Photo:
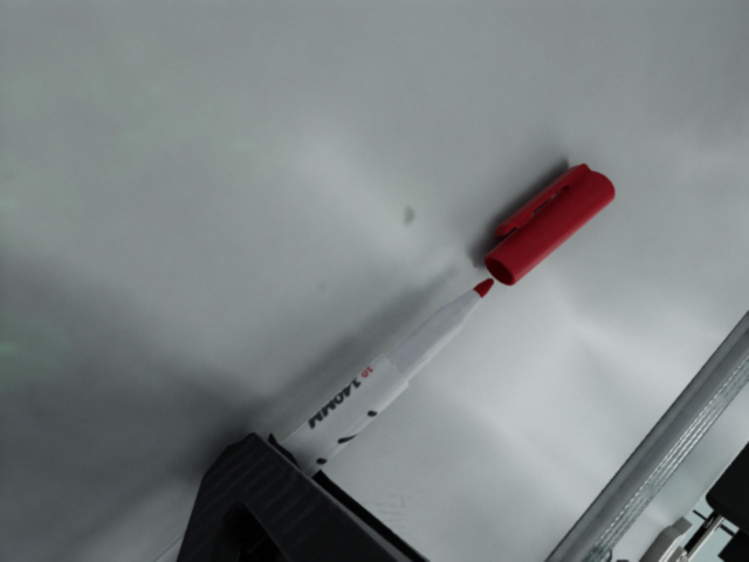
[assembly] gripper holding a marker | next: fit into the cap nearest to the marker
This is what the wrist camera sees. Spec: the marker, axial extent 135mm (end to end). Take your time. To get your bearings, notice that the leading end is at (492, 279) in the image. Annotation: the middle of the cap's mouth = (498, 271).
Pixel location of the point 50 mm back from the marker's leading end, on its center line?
(349, 411)
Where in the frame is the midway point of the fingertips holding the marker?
(257, 473)
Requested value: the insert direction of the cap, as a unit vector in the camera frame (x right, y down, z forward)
[0.77, -0.62, 0.15]
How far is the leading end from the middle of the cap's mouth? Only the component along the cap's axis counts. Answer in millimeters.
4.2 mm
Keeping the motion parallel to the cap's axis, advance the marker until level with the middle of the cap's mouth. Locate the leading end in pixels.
(503, 269)
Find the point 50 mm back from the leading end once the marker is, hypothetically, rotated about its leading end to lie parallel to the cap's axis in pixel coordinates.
(346, 406)
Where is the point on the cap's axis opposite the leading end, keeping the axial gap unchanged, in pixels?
(487, 280)
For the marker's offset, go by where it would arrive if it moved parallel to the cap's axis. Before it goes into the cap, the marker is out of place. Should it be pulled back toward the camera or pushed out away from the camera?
Pushed out
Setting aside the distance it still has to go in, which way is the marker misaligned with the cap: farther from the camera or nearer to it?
Nearer
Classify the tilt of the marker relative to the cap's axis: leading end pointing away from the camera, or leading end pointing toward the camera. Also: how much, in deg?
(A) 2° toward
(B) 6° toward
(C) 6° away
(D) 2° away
D
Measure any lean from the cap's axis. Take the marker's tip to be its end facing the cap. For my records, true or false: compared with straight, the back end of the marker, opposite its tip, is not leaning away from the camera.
True
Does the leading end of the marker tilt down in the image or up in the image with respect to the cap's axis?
Up
